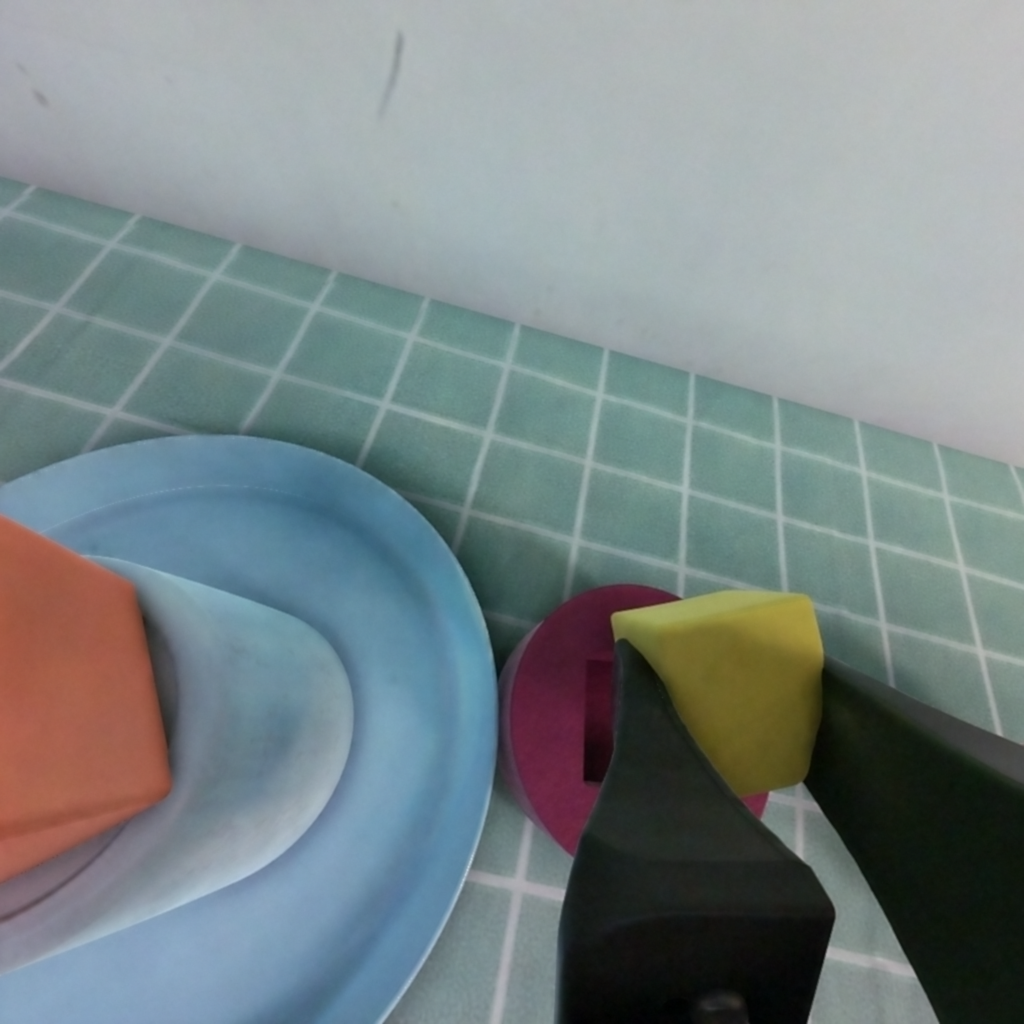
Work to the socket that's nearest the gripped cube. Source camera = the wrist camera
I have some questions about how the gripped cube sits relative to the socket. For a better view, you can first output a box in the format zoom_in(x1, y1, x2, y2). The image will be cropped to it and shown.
zoom_in(520, 470, 890, 840)
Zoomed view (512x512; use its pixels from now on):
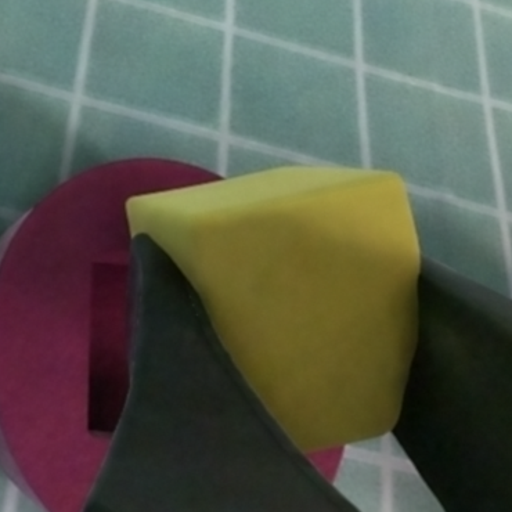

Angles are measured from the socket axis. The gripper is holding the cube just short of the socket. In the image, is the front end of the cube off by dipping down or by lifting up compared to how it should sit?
up

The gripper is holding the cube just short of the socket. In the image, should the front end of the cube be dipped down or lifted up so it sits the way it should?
down

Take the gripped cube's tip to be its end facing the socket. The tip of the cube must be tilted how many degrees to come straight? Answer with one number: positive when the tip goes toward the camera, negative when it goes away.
+8°

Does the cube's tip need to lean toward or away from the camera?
It needs to lean toward the camera.

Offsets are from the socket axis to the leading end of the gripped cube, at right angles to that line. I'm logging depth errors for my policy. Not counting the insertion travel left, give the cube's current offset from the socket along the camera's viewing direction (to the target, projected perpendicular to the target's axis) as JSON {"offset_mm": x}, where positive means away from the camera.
{"offset_mm": 5.3}

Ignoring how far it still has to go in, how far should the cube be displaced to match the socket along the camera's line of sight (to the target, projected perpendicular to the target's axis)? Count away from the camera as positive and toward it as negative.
-5.3 mm

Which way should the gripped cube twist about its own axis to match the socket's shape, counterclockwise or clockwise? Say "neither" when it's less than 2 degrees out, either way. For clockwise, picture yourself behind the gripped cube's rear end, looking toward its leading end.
clockwise

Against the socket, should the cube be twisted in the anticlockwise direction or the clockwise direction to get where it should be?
clockwise

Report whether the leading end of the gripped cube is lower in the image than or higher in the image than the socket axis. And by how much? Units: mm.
11.9 mm higher

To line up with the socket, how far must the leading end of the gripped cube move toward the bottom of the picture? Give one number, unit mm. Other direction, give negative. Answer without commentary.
11.9

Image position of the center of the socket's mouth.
[175, 343]

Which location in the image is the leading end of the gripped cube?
[226, 270]

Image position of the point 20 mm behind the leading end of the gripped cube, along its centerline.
[280, 292]

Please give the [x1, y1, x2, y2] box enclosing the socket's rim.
[87, 242, 266, 453]

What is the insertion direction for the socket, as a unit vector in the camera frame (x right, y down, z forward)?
[-0.18, 0.41, 0.89]

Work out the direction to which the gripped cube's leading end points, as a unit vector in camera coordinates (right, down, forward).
[-0.07, 0.15, 0.99]

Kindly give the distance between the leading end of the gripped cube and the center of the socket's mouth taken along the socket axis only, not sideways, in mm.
18.0

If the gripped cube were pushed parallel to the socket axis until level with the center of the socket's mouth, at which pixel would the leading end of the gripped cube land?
[184, 280]

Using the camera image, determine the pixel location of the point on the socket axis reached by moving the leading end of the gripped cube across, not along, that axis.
[218, 341]
